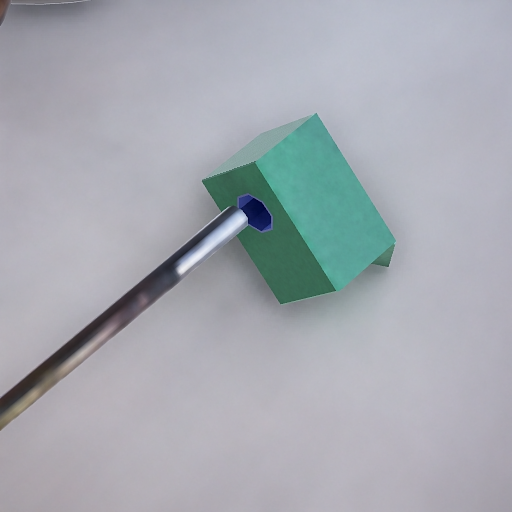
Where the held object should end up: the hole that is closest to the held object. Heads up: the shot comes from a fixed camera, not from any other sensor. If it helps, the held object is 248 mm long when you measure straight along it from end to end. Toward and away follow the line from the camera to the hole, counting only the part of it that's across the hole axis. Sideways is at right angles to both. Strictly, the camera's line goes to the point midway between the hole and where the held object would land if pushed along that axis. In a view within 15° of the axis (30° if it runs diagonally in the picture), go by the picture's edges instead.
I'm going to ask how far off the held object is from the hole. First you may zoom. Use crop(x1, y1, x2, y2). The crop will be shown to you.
crop(160, 130, 310, 280)
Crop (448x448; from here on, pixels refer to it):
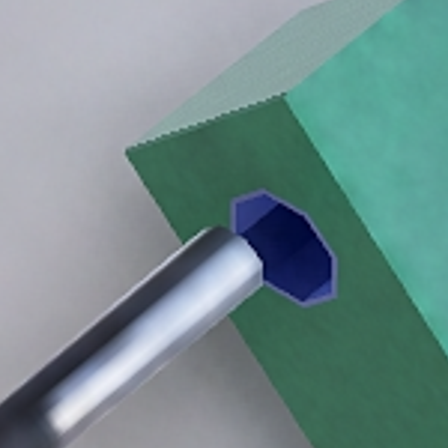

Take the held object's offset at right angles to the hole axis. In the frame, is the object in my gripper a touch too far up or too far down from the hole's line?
up

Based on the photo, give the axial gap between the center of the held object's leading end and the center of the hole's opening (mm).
6.6

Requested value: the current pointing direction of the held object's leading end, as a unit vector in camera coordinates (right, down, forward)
[0.66, -0.56, 0.50]

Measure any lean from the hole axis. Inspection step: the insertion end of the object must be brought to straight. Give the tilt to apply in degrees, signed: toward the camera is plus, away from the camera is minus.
-2°

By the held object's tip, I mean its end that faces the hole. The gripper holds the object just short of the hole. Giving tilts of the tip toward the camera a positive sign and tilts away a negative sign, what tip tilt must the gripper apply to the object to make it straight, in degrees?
-2°

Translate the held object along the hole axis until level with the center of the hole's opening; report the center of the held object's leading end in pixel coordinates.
[280, 218]

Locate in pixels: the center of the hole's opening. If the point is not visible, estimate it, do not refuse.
[283, 248]

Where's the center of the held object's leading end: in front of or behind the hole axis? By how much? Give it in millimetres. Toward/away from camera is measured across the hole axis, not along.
3.0 mm in front

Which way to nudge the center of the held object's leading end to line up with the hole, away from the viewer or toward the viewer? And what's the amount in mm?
3.0 mm away

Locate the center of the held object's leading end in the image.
[236, 254]

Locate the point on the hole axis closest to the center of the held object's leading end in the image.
[239, 284]

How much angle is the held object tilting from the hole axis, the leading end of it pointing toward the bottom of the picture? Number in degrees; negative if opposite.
0

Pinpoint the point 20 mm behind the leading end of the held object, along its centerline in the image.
[98, 369]
